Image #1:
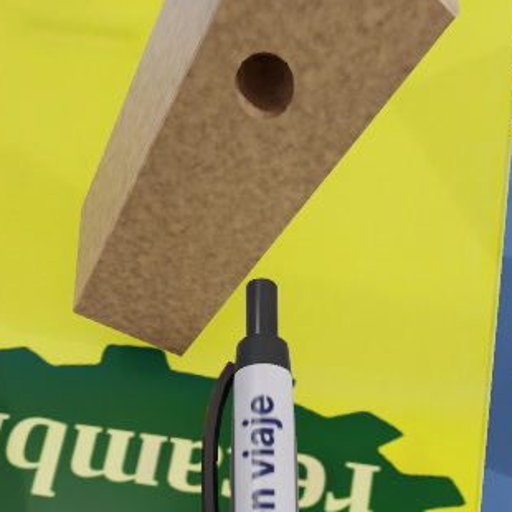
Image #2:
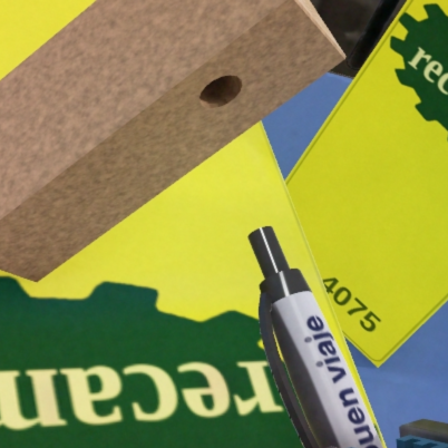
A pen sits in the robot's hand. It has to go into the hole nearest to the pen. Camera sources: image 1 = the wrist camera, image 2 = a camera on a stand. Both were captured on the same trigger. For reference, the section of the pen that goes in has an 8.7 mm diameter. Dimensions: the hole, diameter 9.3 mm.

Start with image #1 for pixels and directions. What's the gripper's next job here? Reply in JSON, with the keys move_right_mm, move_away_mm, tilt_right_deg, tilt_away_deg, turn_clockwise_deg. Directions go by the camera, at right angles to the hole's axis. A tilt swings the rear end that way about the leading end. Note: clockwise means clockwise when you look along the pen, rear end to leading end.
{"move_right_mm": 0.4, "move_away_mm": -8.8, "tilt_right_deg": -1, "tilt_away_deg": -8, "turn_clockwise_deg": 0}
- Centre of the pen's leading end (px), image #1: (261, 288)
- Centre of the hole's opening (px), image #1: (264, 87)
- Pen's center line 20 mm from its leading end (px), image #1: (263, 409)
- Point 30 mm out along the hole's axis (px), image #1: (264, 247)
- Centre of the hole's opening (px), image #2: (220, 92)
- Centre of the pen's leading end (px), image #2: (260, 232)
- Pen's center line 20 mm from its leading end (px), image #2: (299, 326)
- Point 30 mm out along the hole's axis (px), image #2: (285, 209)
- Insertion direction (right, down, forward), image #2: [-0.37, -0.80, 0.47]
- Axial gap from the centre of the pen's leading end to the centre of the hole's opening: 28.8 mm
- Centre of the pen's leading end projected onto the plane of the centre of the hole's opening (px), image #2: (201, 122)
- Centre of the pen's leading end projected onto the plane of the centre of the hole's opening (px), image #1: (261, 145)
